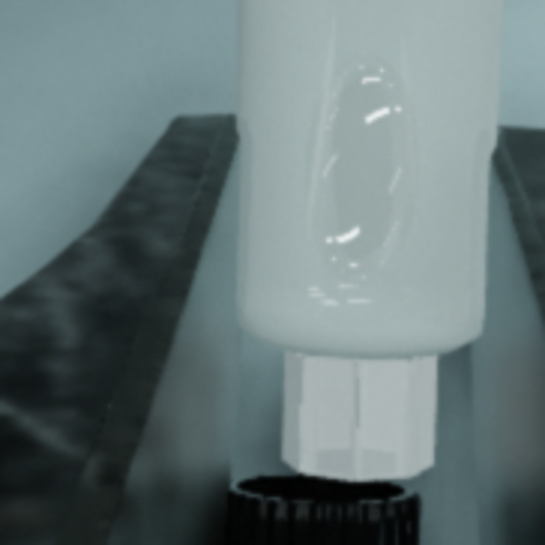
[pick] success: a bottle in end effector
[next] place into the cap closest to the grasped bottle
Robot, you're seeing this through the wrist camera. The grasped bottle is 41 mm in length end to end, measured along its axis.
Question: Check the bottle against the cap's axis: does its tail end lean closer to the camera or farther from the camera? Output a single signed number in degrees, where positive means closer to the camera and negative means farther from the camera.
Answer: +6
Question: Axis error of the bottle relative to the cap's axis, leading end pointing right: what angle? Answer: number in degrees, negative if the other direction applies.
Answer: +1
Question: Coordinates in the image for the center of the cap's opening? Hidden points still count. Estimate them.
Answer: [321, 488]
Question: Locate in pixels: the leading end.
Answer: [358, 461]
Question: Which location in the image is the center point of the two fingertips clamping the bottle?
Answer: [361, 279]
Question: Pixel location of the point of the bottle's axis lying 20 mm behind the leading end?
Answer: [365, 216]
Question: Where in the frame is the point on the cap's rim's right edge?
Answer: [406, 491]
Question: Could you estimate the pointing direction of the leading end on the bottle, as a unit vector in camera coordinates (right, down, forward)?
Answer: [-0.03, 0.99, 0.11]
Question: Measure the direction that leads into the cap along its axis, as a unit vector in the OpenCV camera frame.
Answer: [-0.04, 1.00, 0.00]
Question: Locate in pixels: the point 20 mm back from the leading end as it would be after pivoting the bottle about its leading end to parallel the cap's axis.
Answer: [368, 215]
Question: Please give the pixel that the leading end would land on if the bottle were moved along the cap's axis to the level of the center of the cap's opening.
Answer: [356, 489]
